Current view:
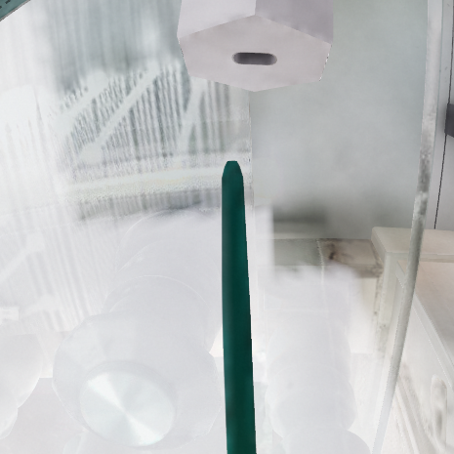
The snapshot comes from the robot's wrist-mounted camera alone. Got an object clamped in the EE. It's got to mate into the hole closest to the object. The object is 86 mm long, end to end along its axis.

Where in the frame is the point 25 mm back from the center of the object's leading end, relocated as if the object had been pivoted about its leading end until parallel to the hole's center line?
[224, 303]
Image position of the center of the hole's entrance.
[254, 58]
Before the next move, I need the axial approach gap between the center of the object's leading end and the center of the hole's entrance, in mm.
18.5
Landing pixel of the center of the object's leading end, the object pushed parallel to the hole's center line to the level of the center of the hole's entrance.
[238, 70]
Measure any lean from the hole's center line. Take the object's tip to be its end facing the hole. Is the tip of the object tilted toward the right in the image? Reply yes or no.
no
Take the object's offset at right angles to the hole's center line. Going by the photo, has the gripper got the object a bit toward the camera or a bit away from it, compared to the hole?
A bit away from the camera, 4.7 mm.
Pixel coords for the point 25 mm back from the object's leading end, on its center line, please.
[236, 302]
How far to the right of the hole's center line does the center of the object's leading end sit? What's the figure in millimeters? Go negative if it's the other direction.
-2.6
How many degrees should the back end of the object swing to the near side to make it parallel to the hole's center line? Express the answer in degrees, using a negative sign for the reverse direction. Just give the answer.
6
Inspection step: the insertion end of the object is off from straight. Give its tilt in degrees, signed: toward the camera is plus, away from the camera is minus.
6°
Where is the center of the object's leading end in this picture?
[232, 161]
